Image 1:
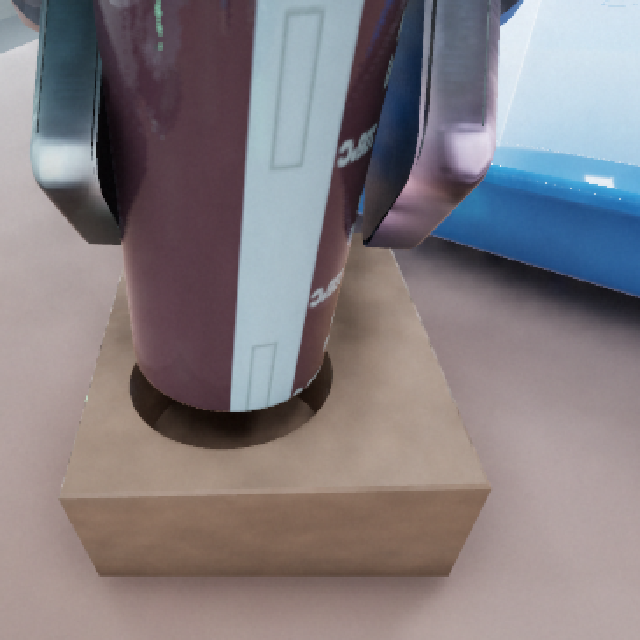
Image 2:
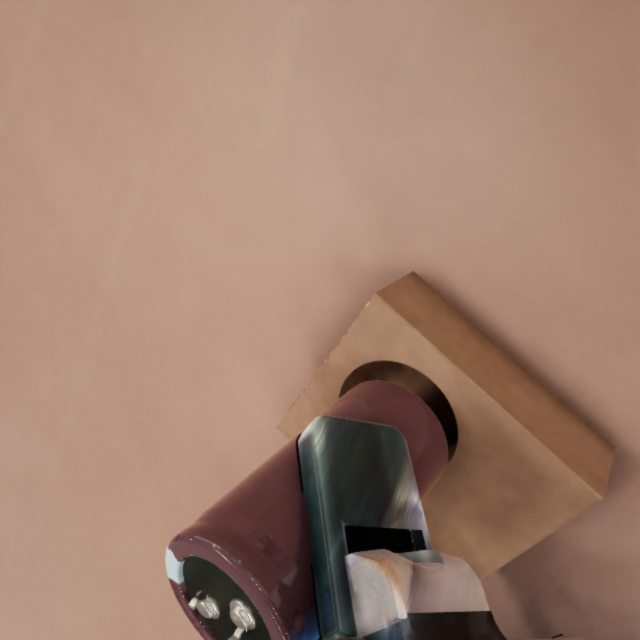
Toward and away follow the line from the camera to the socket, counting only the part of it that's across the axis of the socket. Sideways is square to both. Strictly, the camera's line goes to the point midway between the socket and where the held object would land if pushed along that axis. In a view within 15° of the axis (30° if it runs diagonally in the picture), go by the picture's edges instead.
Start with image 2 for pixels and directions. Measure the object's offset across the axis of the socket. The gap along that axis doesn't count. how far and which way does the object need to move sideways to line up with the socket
1.7 mm left
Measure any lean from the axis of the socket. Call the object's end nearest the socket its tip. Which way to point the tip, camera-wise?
Away from the camera.
